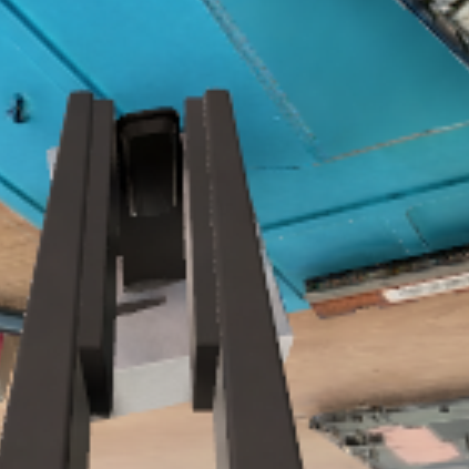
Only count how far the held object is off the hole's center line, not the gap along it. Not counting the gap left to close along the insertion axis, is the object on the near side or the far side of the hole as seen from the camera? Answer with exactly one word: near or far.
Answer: far

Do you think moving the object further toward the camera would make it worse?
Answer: No

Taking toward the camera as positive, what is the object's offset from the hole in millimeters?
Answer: -3.9 mm

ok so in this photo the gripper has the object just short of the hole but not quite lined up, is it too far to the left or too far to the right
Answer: too far to the right

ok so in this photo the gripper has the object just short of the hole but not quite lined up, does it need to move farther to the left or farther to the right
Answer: farther to the left
